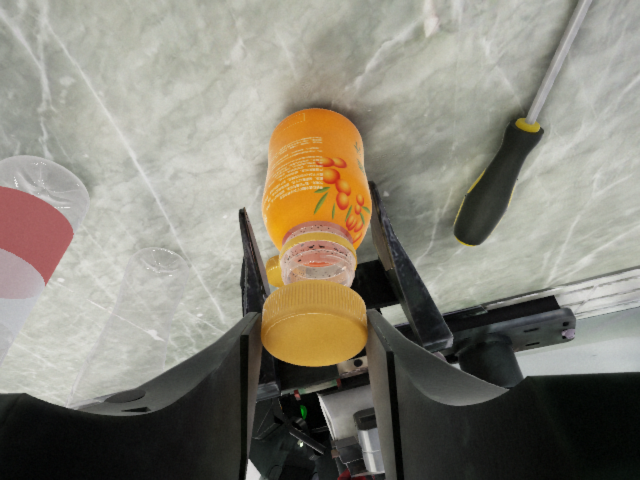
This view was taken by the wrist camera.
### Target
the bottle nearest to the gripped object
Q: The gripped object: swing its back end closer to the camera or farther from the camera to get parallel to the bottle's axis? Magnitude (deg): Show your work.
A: Leading end at (314, 312)
10 mm back along its center line: (314, 335)
If it were straight, that would be at (314, 336)
The difference has a component of 1.1 px closer to the camera
At about 1.24 px/mm, that's 1.1 / 1.24 = 0.9 mm
Its back end leans asin(0.9 / 10) = 5° that way, so its leading end points farther from the camera
Final answer: 5° farther
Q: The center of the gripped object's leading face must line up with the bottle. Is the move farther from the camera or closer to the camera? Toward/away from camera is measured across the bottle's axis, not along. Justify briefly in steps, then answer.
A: Leading end at (314, 312), bottle at (318, 281)
Gap along the axis ≈ 30.7 mm
Pushed straight on, it lands at (313, 252)
Its miss has a component of 29.2 px closer to the camera
Scale that way ≈ 1.28 px/mm
Offset = 29.2 / 1.28 = 22.8 mm
Final answer: farther
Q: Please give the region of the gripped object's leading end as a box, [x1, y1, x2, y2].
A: [262, 279, 365, 340]
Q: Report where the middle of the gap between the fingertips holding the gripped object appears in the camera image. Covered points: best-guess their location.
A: (314, 309)
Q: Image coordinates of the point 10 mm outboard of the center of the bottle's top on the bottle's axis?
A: (318, 299)
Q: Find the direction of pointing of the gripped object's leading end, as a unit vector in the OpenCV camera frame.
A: [-0.01, -0.69, 0.72]
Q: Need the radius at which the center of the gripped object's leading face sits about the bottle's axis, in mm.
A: 23.0
